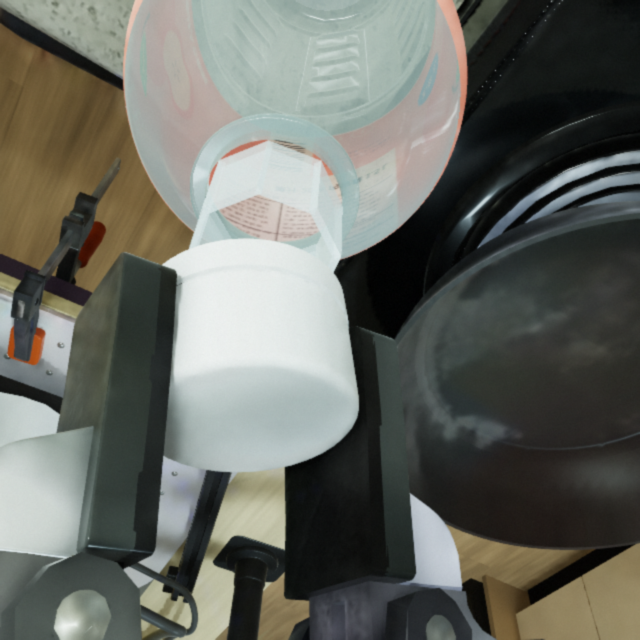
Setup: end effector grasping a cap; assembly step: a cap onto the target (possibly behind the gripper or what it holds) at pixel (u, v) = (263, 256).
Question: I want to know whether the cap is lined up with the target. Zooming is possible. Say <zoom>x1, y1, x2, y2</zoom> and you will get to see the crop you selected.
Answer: <zoom>60, 120, 410, 470</zoom>
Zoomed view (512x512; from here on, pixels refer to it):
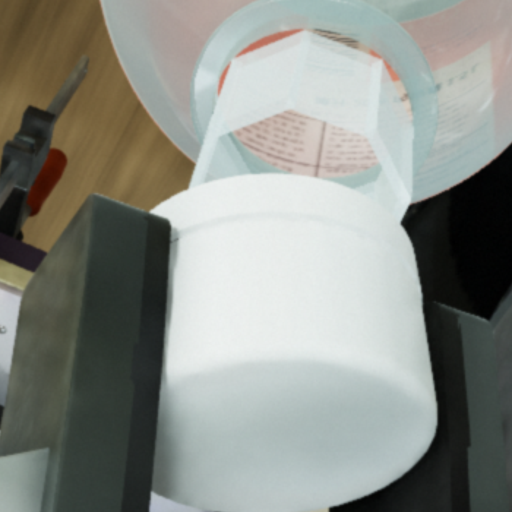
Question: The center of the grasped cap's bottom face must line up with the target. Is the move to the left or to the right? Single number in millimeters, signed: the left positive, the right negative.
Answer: -1.5
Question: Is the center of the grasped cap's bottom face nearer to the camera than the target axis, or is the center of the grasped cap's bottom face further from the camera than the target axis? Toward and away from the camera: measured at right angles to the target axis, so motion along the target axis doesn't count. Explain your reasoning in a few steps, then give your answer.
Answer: Leading end at [269, 277], target at [298, 199]
Gap along the axis ≈ 12.7 mm
Pushed straight on, it lands at [282, 210]
Its miss has a component of 13.6 px further from the camera
Scale that way ≈ 7.2 px/mm
Offset = 13.6 / 7.2 = 1.9 mm
So: Further
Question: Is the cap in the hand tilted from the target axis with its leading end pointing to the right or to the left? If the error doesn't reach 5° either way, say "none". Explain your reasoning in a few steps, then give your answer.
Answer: Leading end at [269, 277]
20 mm back along its center line: [275, 442]
If it were straight, that would be at [240, 415]
The difference has a component of 39.2 px to the right
At about 11.05 px/mm, that's 39.2 / 11.05 = 3.5 mm
Its tail end leans asin(3.5 / 20) = 10° that way, so its leading end points to the left
So: Left
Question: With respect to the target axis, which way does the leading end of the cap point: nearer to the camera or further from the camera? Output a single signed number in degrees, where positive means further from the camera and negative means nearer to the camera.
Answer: -10
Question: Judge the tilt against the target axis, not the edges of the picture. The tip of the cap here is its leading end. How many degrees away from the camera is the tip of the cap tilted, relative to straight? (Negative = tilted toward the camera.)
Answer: -10°
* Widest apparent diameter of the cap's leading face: 298 px
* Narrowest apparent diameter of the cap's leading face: 192 px
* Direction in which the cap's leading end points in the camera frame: [-0.10, -0.77, 0.63]
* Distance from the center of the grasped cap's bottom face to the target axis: 2.4 mm
